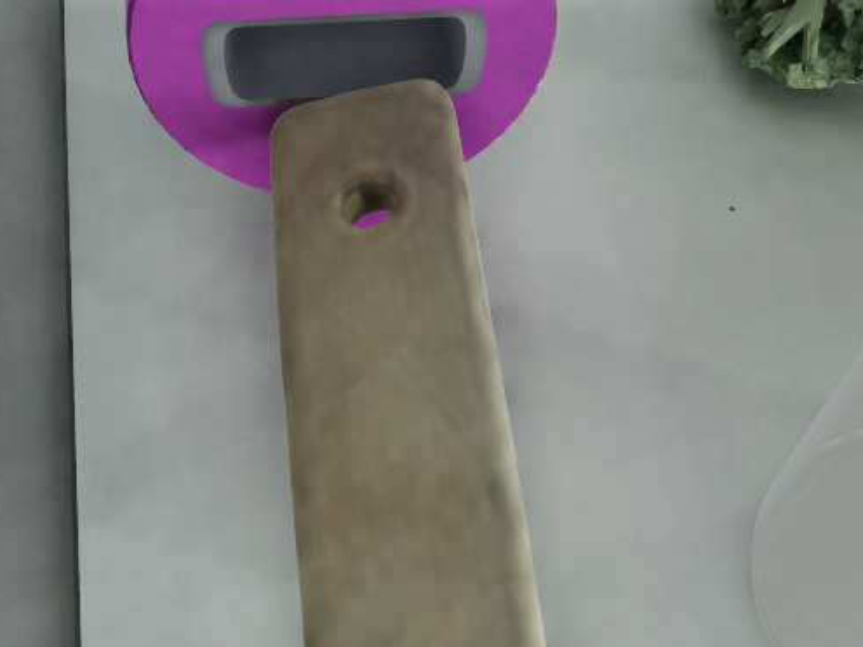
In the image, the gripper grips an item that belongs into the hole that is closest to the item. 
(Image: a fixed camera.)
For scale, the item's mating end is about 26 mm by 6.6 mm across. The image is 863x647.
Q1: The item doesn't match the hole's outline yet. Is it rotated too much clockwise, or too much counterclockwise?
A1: It's rotated too much counterclockwise.

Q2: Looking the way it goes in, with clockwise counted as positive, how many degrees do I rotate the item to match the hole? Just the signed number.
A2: +12.8

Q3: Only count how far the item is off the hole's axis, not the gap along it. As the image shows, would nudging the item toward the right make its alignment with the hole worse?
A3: Yes

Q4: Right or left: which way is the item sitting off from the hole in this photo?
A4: right

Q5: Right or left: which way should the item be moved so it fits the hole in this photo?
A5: left

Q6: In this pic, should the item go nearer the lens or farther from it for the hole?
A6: Nearer

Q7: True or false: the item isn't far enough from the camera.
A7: False
